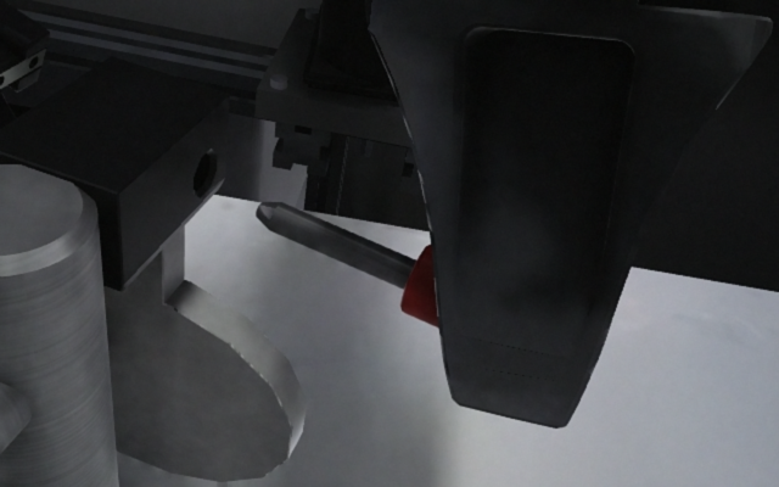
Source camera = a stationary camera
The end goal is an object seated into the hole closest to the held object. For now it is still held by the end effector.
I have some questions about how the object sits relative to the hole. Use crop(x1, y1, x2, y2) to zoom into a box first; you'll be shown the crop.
crop(170, 30, 450, 310)
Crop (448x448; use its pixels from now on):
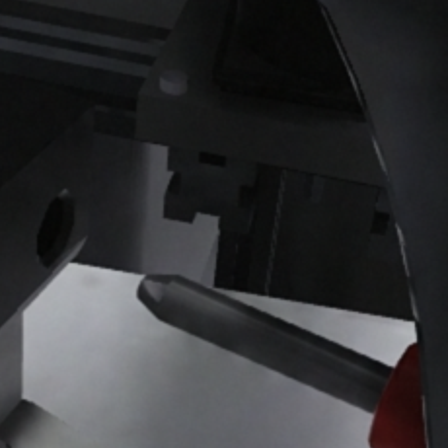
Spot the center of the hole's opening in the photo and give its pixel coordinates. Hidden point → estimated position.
[53, 228]
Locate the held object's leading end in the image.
[141, 286]
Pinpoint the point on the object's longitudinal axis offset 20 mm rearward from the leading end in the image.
[285, 348]
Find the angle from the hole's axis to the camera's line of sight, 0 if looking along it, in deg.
68°
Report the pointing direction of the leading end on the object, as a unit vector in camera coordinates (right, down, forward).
[-0.90, -0.39, 0.19]
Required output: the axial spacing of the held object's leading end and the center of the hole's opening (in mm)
9.5 mm
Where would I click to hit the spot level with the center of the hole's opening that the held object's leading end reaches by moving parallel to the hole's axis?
[72, 262]
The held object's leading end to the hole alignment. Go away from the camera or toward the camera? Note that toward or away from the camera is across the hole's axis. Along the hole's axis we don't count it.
toward
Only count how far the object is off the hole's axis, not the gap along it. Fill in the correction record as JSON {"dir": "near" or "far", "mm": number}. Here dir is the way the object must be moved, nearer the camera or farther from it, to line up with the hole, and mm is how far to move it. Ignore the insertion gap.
{"dir": "near", "mm": 9.5}
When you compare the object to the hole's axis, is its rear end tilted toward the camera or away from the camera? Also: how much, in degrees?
toward, 3°
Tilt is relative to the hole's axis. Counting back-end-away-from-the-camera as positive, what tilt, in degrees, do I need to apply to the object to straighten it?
3 degrees
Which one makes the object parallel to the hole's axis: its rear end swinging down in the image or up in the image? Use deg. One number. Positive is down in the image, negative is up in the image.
-4
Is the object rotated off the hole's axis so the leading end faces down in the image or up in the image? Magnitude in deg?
up, 4°
